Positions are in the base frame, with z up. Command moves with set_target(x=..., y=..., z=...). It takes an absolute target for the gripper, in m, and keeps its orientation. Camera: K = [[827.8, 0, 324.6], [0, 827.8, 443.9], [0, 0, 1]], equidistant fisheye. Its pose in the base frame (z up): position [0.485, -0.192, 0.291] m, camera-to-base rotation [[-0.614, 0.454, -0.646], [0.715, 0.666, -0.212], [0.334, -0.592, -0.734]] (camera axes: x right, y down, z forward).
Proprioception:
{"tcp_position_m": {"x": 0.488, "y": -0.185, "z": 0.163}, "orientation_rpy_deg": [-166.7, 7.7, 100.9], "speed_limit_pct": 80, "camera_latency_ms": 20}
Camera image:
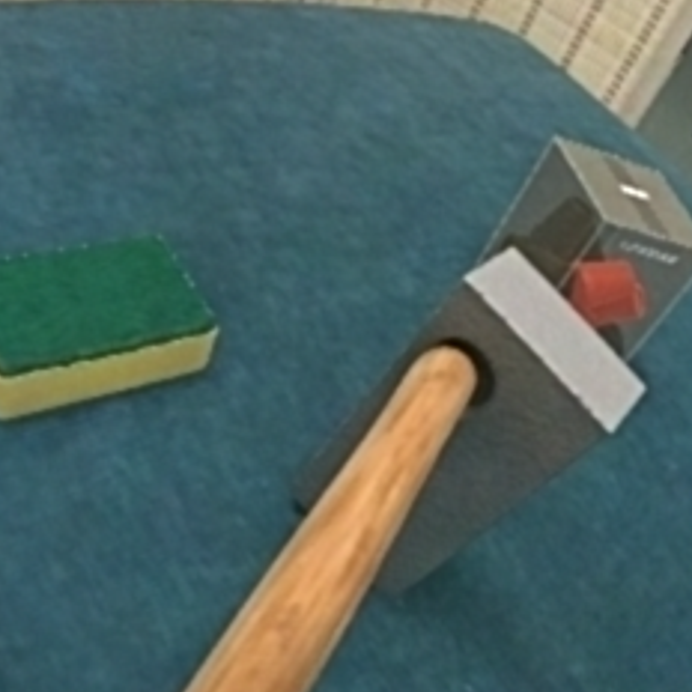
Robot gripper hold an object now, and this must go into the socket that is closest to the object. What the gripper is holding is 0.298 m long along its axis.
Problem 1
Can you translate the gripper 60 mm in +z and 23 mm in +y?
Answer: set_target(x=0.488, y=-0.162, z=0.223)
